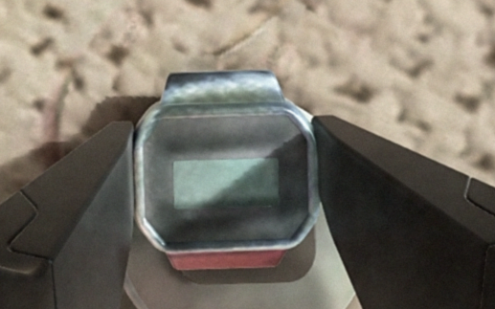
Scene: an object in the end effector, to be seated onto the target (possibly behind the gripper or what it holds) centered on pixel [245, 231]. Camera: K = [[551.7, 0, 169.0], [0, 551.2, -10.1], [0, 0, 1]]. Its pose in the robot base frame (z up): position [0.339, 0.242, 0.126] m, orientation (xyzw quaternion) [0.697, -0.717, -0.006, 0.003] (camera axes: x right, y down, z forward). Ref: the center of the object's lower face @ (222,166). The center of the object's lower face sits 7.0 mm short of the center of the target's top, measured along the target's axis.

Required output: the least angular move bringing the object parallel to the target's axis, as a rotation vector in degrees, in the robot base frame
[0, 0, 0]
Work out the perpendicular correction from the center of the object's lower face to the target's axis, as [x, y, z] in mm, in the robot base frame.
[-16.2, -5.0, 0.0]
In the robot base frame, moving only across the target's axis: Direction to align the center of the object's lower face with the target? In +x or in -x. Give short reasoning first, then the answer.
Move right ≈ 0.8 mm, along [0.24, -0.97, 0.00]
Move away from the camera ≈ 16.9 mm, along [-0.97, -0.24, 0.00]
x: 0.8 × 0.24 + 16.9 × -0.97 = -16.2 mm
=> -x
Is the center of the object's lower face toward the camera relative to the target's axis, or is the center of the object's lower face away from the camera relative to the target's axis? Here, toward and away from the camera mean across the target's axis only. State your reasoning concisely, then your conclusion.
Leading end at (222,166), target at (245,231)
Gap along the axis ≈ 7.0 mm
Pushed straight on, it lands at (219,155)
Its miss has a component of 80.1 px toward the camera
Scale that way ≈ 4.74 px/mm
Offset = 80.1 / 4.74 = 16.9 mm
=> toward
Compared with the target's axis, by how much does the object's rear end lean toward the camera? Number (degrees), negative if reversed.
0
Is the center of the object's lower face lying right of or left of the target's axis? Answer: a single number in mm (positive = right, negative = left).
-0.8
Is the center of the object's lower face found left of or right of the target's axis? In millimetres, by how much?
0.8 mm left
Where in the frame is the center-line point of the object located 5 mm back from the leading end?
(224,175)
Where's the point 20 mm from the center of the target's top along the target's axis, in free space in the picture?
(260,283)
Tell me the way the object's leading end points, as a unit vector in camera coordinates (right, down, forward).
[0.00, -0.02, 1.00]
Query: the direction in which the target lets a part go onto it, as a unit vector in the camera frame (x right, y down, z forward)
[0.01, -0.01, 1.00]
